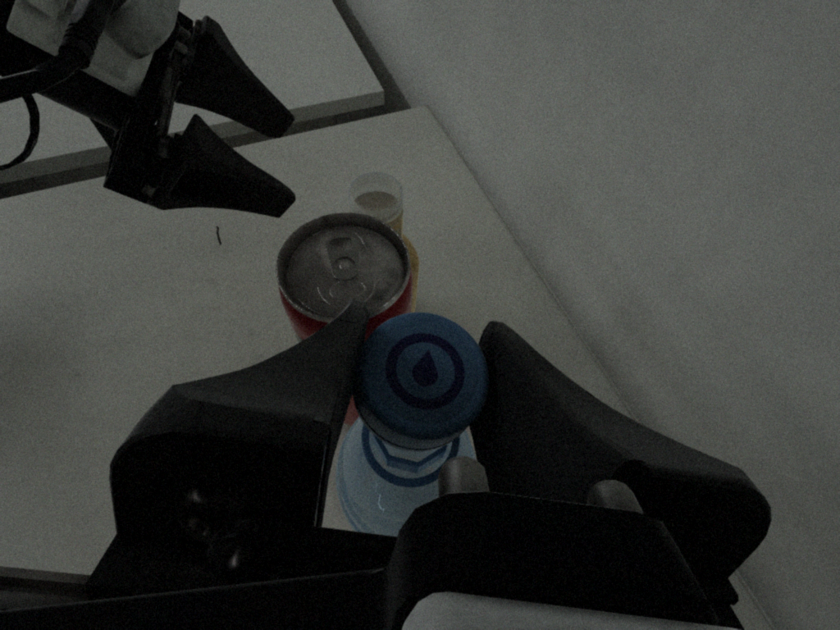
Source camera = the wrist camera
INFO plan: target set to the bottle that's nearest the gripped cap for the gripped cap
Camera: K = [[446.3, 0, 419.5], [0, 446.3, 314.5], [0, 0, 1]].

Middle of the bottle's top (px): (411, 425)
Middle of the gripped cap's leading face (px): (415, 388)
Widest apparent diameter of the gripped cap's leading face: 125 px
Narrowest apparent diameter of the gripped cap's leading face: 118 px
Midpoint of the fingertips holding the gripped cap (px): (417, 349)
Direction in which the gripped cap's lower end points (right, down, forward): [-0.18, 0.45, 0.87]
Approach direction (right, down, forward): [-0.05, 0.50, 0.87]
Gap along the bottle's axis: 31.7 mm
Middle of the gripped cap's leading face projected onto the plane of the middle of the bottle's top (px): (411, 424)
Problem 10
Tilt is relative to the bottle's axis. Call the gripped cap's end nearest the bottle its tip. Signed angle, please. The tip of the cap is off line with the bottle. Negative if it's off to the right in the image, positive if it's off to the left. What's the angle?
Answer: 8°
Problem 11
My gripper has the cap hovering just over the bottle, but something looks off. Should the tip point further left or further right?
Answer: Further right.
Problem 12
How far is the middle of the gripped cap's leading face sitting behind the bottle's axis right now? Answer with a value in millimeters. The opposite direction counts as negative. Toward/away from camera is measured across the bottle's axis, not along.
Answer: +0.3
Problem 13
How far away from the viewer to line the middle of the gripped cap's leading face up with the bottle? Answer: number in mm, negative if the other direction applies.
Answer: -0.3
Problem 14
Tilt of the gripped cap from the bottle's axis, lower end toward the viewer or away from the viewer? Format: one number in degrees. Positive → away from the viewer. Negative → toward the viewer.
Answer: +2
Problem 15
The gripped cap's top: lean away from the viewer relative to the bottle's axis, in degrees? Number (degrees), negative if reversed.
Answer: -2
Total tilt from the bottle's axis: 8°
